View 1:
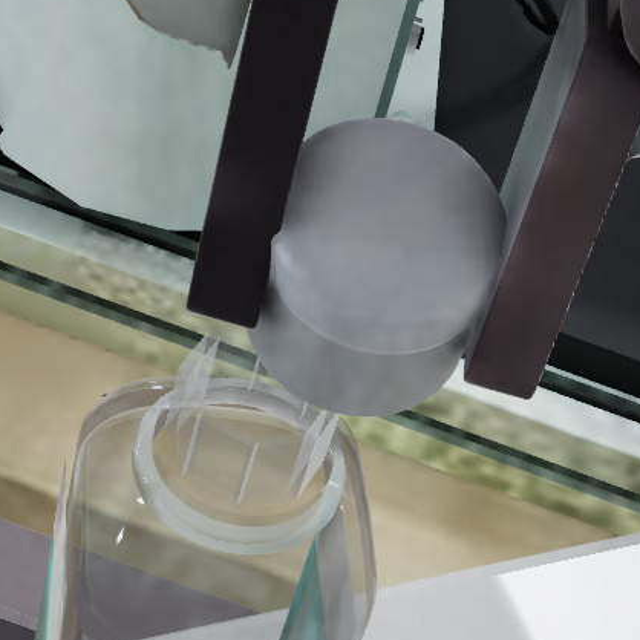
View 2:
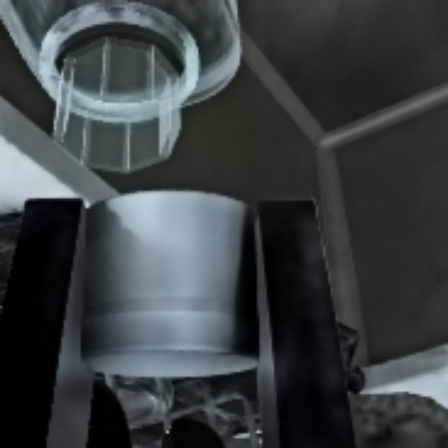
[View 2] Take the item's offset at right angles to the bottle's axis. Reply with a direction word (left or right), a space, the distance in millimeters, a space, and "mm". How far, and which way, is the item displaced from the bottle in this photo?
right 7 mm
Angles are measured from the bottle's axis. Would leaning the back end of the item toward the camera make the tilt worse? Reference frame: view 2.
No
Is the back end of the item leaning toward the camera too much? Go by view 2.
No
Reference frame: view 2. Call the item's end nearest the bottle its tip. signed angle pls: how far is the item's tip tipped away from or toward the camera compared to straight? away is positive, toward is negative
-15°
